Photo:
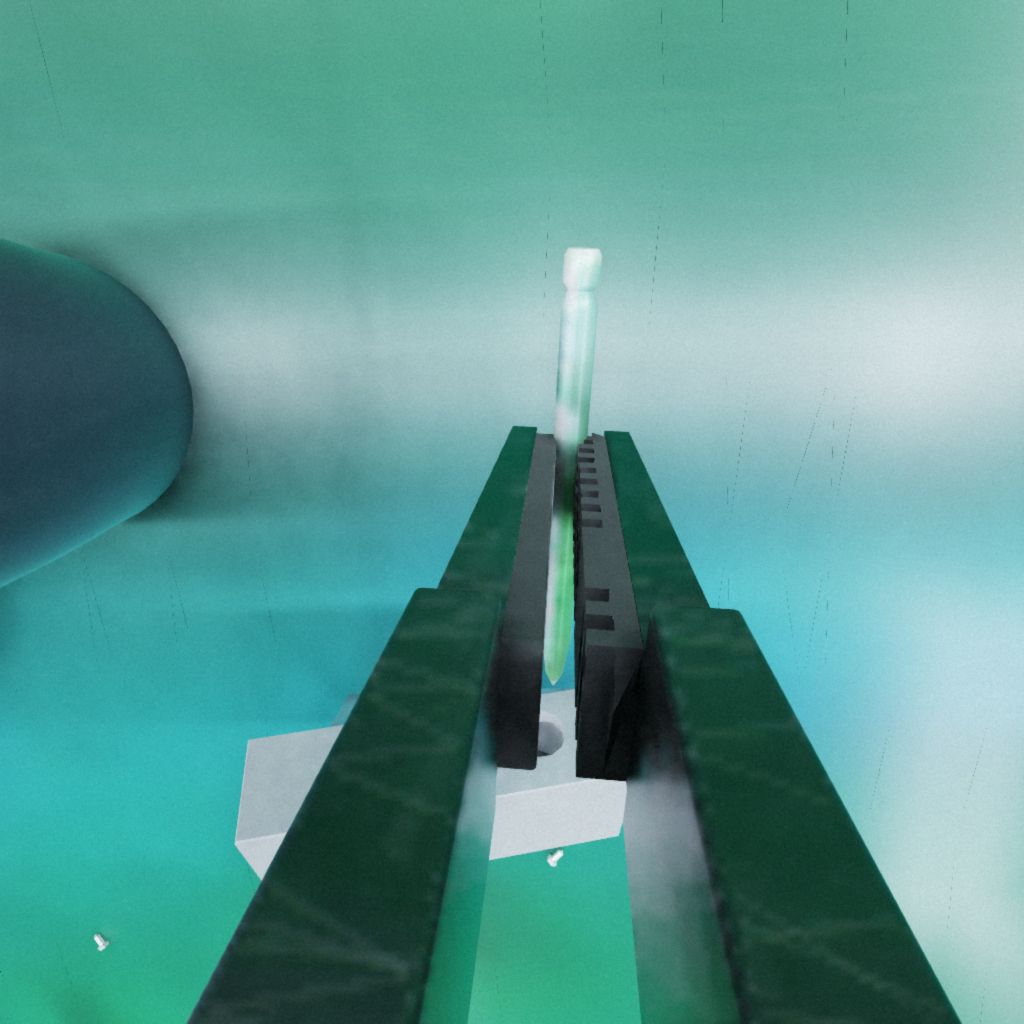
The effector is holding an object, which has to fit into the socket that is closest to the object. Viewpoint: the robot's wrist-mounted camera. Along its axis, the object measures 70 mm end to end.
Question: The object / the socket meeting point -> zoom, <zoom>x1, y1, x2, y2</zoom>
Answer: <zoom>360, 540, 680, 860</zoom>
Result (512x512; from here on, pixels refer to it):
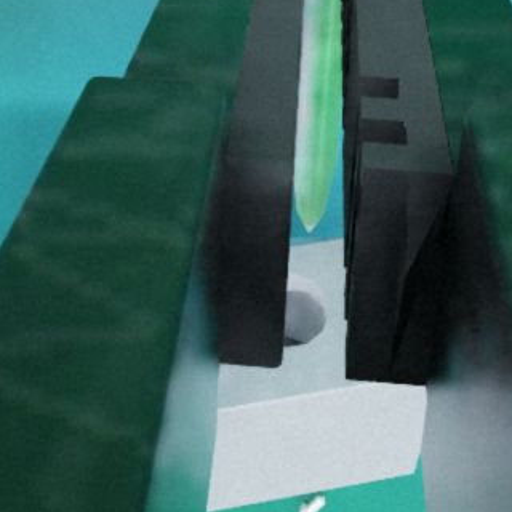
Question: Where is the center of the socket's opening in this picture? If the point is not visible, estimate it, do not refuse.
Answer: (288, 308)
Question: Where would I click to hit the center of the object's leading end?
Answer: (309, 233)
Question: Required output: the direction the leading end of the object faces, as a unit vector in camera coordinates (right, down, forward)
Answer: [-0.03, 0.90, 0.43]
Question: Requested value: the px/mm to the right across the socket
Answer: 8.4
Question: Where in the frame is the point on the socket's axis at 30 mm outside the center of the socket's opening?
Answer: (299, 157)
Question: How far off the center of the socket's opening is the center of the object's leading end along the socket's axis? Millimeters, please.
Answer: 16.9 mm
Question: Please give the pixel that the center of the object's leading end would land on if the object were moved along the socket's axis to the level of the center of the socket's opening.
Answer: (302, 311)
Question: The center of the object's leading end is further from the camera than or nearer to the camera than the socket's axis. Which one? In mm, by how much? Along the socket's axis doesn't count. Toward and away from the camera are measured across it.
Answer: 0.2 mm nearer
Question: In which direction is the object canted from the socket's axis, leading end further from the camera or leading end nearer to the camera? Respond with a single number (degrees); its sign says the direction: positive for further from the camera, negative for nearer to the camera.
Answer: -17
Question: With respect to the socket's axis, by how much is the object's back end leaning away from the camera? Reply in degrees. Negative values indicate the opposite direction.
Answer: 17
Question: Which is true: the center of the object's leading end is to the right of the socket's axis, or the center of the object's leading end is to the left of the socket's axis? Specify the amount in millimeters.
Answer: 1.6 mm right
